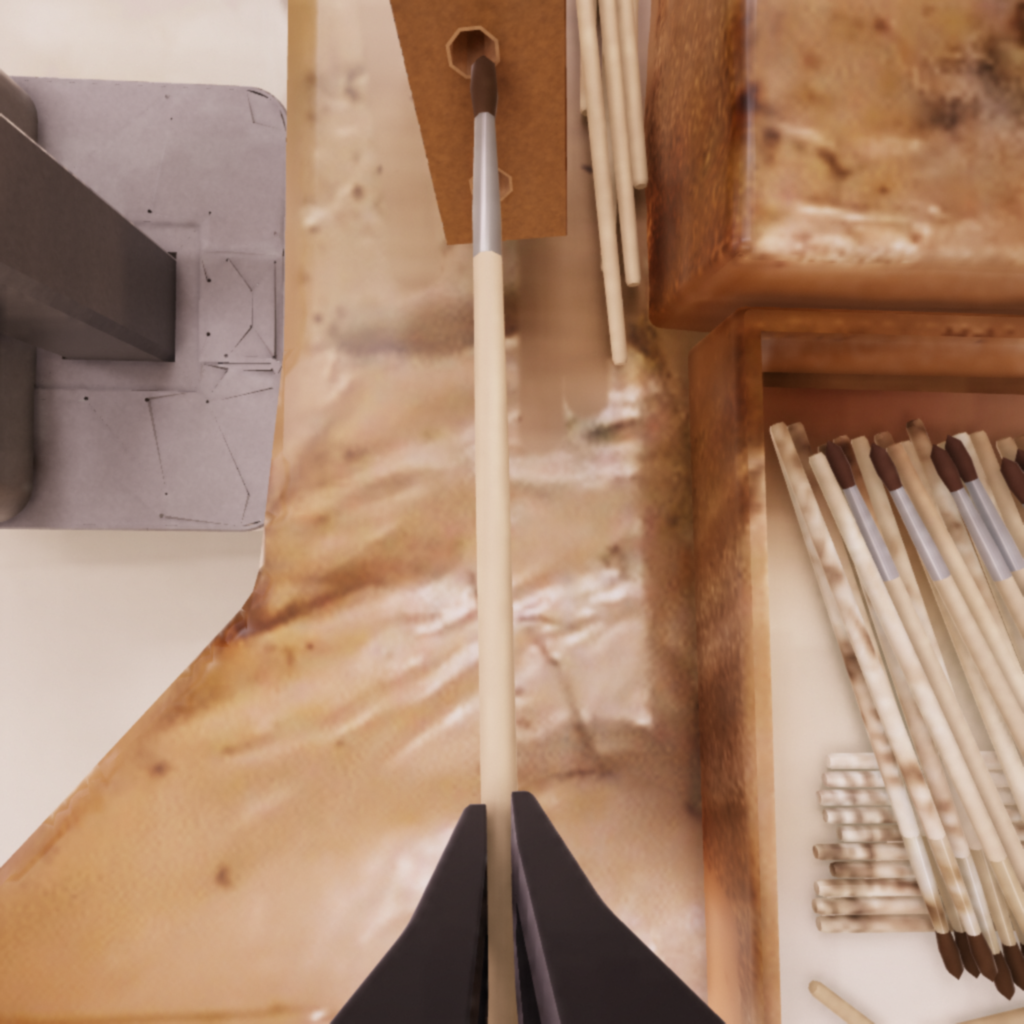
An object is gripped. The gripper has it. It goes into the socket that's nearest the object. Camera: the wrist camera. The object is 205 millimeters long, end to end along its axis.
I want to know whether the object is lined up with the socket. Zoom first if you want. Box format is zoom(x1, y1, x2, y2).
zoom(440, 0, 600, 160)
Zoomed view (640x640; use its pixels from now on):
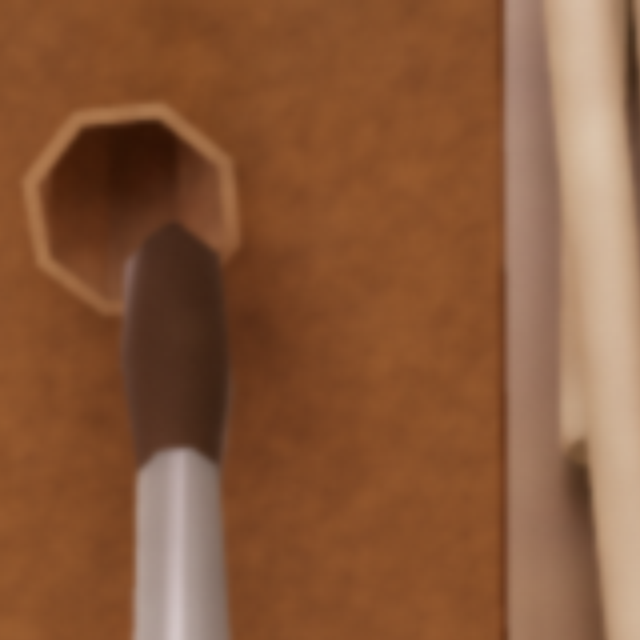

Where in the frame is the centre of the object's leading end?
(173, 219)

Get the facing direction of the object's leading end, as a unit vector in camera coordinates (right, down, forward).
[-0.03, -0.96, 0.27]

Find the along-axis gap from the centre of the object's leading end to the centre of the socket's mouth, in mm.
1

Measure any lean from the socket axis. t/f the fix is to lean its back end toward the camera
true

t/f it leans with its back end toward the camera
false

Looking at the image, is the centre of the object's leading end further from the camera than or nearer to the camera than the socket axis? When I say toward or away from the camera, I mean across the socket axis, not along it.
nearer
